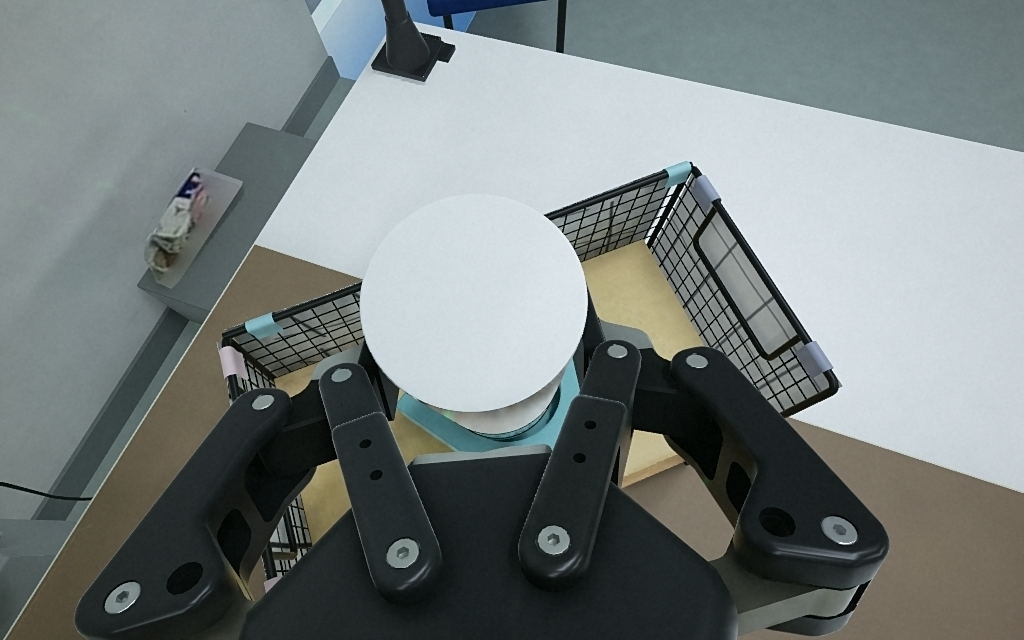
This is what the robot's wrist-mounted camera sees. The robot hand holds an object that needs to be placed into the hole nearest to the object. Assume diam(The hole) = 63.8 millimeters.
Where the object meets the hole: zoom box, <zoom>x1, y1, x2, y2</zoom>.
<zoom>230, 50, 670, 490</zoom>
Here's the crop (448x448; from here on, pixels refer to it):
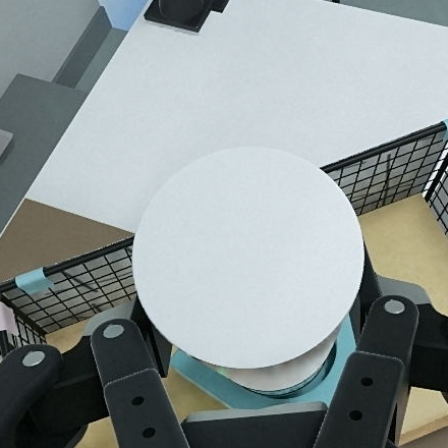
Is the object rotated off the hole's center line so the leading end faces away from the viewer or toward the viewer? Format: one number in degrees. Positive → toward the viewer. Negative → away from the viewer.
-9
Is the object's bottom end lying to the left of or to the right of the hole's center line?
Left
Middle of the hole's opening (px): [282, 343]
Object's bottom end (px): [274, 340]
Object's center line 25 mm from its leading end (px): [272, 335]
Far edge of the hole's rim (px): [270, 293]
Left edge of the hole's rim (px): [228, 355]
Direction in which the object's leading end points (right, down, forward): [0.01, 0.24, 0.97]
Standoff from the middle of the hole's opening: 11 mm
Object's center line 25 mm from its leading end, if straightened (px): [271, 327]
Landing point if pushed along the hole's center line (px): [275, 345]
